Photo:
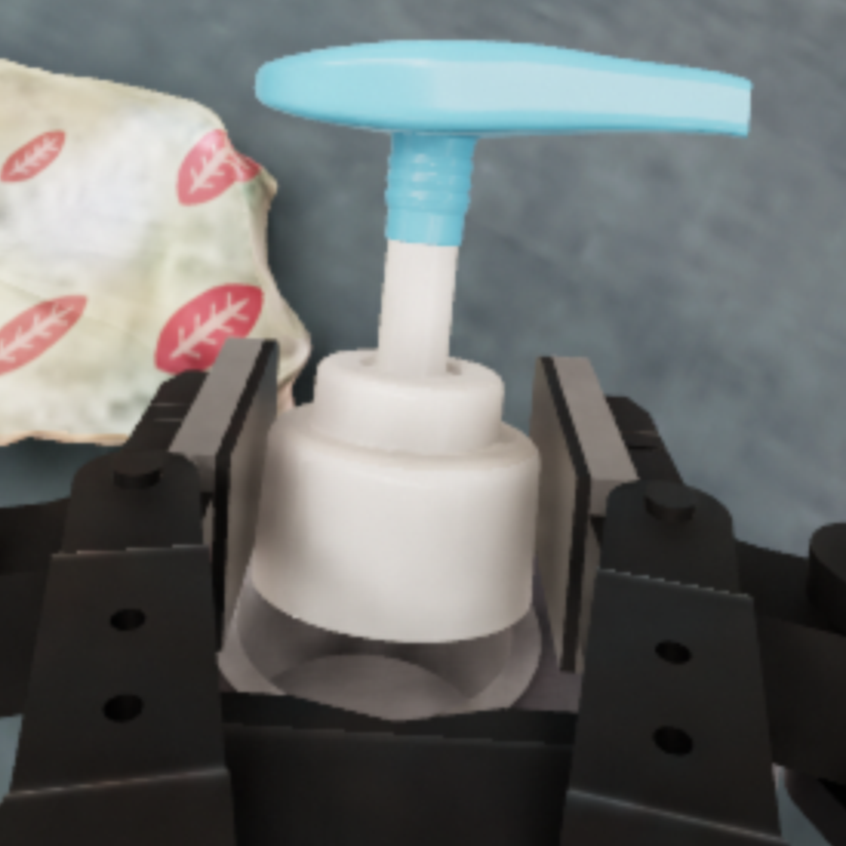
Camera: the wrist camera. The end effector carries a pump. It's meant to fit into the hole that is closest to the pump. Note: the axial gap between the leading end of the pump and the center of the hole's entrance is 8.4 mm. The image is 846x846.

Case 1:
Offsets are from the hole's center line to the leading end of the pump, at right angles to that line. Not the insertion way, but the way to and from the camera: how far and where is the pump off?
4 mm too close to the camera

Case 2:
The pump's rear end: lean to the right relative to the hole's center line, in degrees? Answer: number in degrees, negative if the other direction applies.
0

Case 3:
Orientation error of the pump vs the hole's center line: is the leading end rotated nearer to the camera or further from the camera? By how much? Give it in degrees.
15° nearer

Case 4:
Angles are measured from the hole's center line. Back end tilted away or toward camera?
away
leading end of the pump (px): (391, 580)
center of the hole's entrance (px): (375, 616)
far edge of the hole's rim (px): (383, 535)
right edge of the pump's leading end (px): (530, 594)
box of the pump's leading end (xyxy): [252, 531, 529, 642]
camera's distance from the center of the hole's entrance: 16.3 cm
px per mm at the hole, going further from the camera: 5.0
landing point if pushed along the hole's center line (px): (385, 639)
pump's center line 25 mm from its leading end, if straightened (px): (408, 398)
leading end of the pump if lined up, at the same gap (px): (380, 559)
